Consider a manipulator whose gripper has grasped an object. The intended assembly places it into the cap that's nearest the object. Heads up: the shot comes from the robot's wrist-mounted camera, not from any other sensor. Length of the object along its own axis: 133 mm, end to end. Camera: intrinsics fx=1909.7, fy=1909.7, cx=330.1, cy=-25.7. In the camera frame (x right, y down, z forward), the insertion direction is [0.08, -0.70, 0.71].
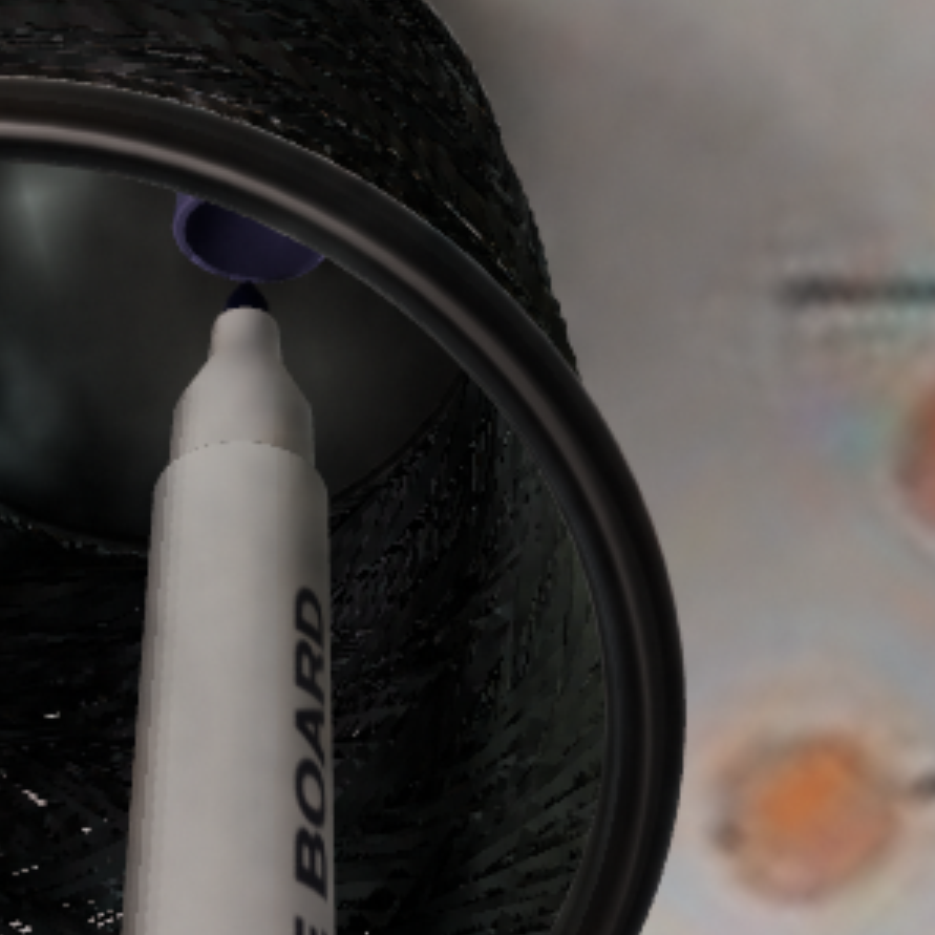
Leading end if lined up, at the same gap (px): [247, 265]
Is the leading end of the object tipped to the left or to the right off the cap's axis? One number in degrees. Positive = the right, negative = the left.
-4
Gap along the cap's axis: 3.6 mm
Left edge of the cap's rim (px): [183, 227]
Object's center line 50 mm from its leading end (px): [233, 744]
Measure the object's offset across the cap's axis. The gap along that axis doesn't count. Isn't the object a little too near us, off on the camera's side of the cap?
No
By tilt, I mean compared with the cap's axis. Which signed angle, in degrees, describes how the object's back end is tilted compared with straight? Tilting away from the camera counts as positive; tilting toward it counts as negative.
-9°
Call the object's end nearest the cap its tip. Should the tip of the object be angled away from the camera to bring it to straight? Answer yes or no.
no
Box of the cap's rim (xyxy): [184, 193, 318, 277]
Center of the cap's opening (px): [251, 236]
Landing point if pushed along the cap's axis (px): [250, 257]
